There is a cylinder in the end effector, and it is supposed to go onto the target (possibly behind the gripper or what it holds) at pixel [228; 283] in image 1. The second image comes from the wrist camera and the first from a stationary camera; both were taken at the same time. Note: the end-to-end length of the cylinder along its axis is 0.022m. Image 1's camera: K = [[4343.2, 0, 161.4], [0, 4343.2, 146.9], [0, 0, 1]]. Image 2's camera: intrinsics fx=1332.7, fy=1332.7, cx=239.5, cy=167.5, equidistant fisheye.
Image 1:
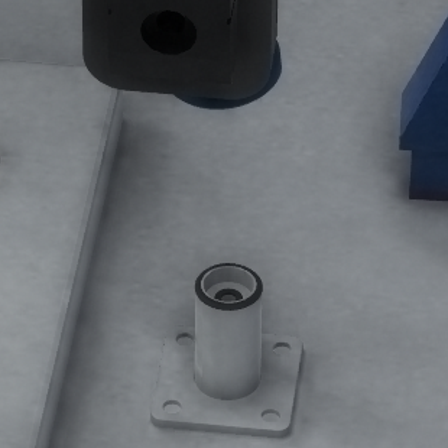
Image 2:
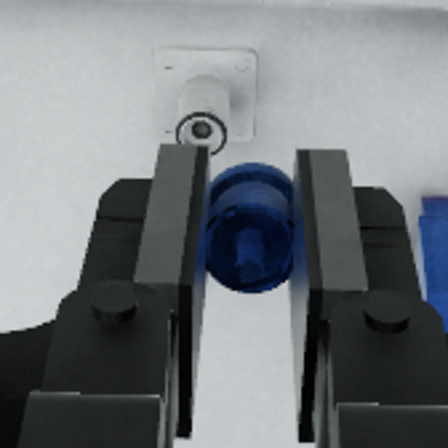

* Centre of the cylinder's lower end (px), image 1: [223, 75]
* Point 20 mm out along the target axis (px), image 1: [231, 158]
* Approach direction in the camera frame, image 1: [-0.01, 0.77, 0.64]
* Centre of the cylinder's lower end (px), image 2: [251, 206]
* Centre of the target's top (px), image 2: [201, 136]
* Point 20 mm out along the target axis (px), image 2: [195, 197]
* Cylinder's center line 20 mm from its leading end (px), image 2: [250, 265]
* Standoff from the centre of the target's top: 25.9 mm
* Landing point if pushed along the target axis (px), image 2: [252, 126]
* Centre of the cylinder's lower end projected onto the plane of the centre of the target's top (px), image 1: [219, 238]

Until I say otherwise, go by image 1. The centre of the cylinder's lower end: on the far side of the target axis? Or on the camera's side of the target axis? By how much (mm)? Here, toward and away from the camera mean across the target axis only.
Far side, 8.4 mm

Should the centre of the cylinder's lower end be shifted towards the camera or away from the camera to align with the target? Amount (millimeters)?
Towards, 8.4 mm

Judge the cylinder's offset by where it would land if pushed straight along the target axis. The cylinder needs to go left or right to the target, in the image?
Right

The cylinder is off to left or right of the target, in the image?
Left

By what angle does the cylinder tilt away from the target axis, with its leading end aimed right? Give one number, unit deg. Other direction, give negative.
8

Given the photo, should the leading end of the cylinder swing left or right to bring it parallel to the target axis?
Left
